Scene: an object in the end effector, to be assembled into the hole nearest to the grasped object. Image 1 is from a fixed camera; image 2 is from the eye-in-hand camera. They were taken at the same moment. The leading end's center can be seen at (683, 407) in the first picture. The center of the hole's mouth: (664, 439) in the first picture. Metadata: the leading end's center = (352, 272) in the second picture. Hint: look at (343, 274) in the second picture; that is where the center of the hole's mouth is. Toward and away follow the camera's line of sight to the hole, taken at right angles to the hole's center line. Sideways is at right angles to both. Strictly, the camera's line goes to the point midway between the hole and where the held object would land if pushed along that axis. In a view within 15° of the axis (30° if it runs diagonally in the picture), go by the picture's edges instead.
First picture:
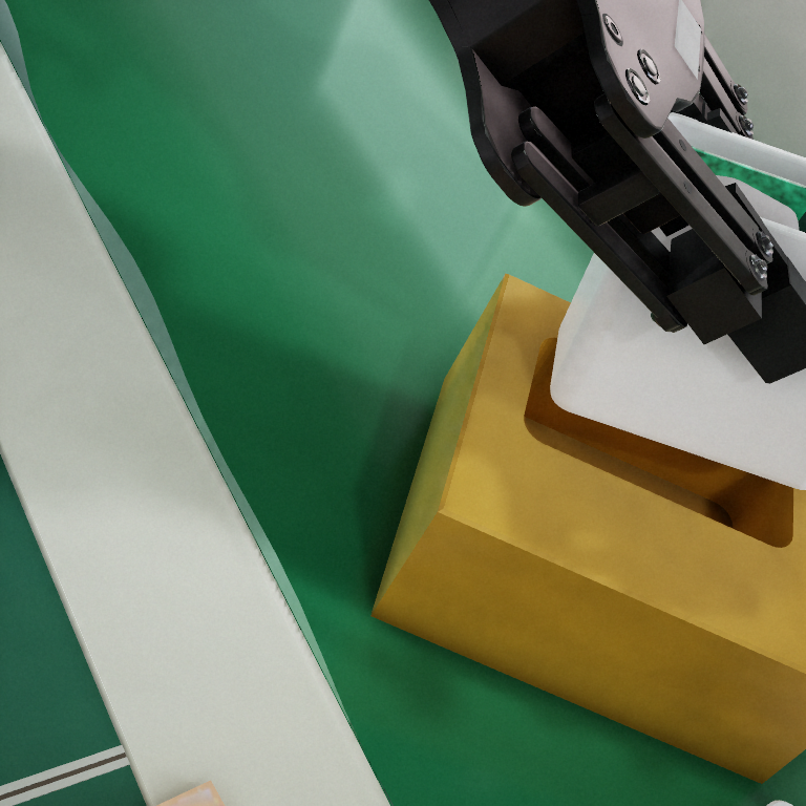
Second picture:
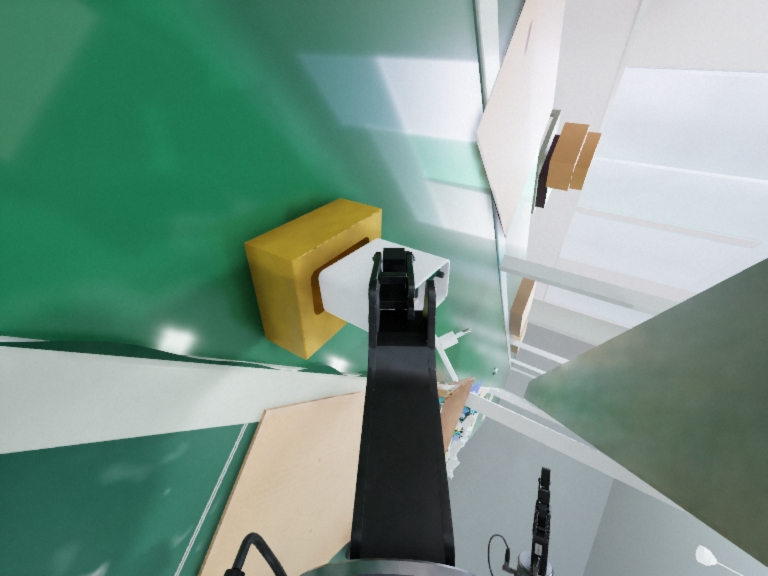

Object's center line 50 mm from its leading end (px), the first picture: (791, 219)
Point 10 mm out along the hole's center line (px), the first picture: (687, 410)
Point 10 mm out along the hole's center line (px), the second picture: (355, 278)
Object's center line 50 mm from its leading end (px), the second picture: (416, 297)
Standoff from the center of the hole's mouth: 7 mm
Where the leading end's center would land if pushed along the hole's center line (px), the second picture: (343, 269)
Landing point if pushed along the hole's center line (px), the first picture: (666, 428)
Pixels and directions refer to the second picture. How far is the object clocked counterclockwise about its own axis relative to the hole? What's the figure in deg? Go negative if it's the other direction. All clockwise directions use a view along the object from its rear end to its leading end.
1
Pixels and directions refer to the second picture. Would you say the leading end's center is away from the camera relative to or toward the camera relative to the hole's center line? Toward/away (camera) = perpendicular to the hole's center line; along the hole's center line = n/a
Toward
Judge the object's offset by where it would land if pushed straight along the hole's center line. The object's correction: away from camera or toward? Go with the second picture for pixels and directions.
Away from the camera.
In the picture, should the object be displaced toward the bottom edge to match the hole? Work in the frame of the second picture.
Yes
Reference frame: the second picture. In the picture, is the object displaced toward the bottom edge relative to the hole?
No
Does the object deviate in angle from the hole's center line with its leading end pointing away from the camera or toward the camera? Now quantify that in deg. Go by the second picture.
Away, 7°
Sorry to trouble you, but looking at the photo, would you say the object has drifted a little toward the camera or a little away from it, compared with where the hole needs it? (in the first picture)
away
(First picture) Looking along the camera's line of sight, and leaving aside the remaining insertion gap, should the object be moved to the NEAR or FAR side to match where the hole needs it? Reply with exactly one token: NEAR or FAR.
NEAR
